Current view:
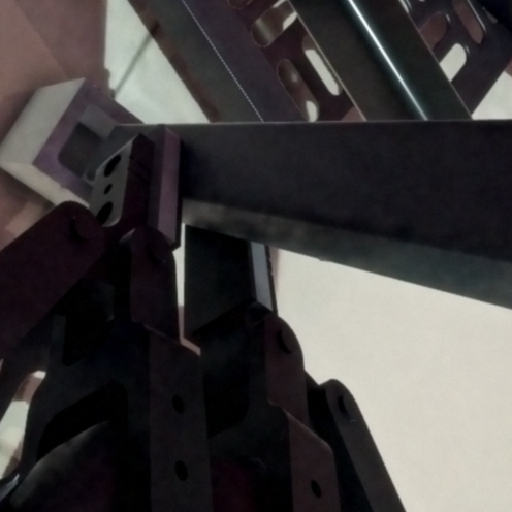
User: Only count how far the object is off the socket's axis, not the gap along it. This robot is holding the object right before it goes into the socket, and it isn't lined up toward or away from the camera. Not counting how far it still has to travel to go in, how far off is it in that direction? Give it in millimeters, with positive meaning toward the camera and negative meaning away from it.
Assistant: -9 mm
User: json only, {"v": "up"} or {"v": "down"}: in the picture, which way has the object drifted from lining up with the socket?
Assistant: {"v": "down"}
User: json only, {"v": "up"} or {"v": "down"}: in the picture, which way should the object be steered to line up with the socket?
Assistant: {"v": "up"}
